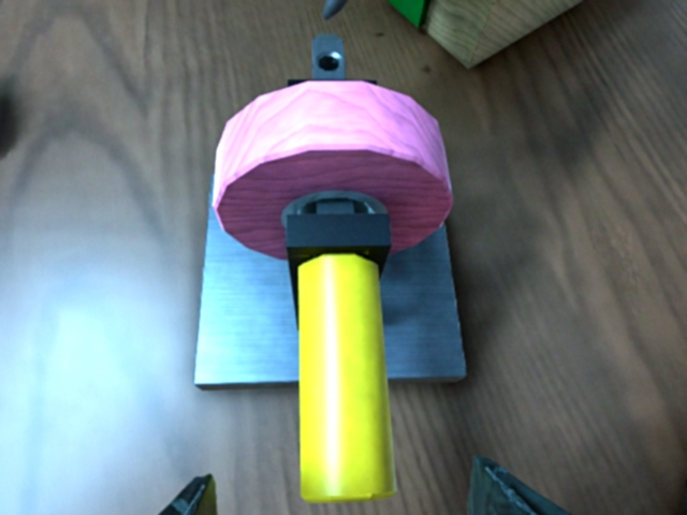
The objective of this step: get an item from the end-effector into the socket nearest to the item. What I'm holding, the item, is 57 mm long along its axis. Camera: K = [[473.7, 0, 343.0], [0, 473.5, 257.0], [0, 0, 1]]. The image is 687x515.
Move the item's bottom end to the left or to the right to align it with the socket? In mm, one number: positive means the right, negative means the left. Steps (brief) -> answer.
Bottom at (325, 17), socket at (329, 61)
Gap along the axis ≈ 13.9 mm
Pushed straight in, it lands at (324, 52)
Its miss has a component of 4.4 px to the left
Scale that way ≈ 2.92 px/mm
Offset = 4.4 / 2.92 = 1.5 mm
Final answer: 1.5

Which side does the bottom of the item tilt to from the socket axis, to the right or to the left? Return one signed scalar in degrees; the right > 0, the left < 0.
-28

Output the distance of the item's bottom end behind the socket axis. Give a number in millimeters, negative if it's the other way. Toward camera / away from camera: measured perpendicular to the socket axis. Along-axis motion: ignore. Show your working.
Bottom at (325, 17), socket at (329, 61)
Gap along the axis ≈ 13.9 mm
Pushed straight in, it lands at (324, 52)
Its miss has a component of 8.6 px away from the viewer
Scale that way ≈ 2.15 px/mm
Offset = 8.6 / 2.15 = 4.0 mm
Final answer: 4.0

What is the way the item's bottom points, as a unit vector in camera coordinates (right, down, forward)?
[-0.52, 0.33, 0.79]

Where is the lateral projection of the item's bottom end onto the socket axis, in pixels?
(330, 26)
